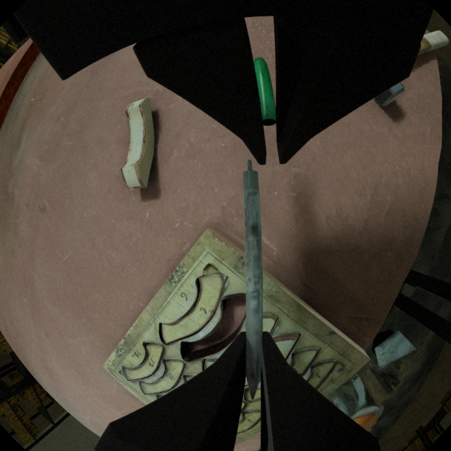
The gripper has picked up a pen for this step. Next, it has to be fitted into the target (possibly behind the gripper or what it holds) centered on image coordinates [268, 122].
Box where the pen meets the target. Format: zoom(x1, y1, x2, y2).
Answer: zoom(170, 90, 320, 240)
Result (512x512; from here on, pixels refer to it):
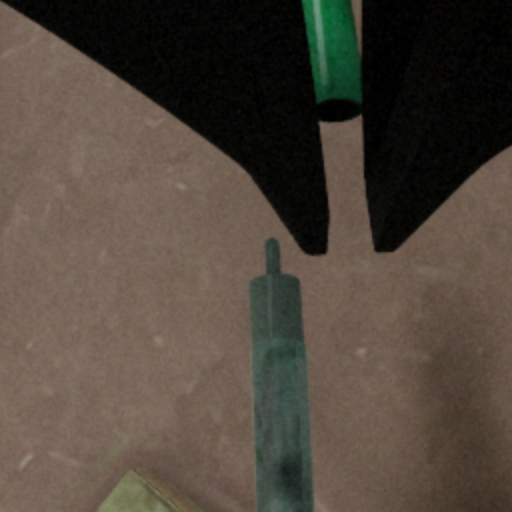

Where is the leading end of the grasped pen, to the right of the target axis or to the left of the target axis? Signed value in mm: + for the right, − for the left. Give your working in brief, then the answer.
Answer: Leading end at (271, 238), target at (335, 110)
Gap along the axis ≈ 21.0 mm
Pushed straight in, it lands at (261, 108)
Its miss has a component of 73.5 px to the left
Scale that way ≈ 6.63 px/mm
Offset = 73.5 / 6.63 = 11.1 mm
Answer: -11.1

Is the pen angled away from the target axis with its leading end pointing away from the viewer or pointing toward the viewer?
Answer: away

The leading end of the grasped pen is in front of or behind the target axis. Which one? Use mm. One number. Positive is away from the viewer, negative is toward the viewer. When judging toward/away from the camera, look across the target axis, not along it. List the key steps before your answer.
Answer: Leading end at (271, 238), target at (335, 110)
Gap along the axis ≈ 21.0 mm
Pushed straight in, it lands at (261, 108)
Its miss has a component of 7.6 px toward the viewer
Scale that way ≈ 2.91 px/mm
Offset = 7.6 / 2.91 = 2.6 mm
Answer: -2.6

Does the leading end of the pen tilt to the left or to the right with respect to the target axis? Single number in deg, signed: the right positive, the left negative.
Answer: 0

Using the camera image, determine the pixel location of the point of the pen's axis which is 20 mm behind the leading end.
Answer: (279, 372)

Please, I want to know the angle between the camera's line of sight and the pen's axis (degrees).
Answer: 63

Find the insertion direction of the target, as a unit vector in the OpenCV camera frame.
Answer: [-0.04, -1.00, -0.02]

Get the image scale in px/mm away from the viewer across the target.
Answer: 2.9

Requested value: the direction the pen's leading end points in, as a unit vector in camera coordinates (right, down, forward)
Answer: [-0.02, -0.99, 0.16]
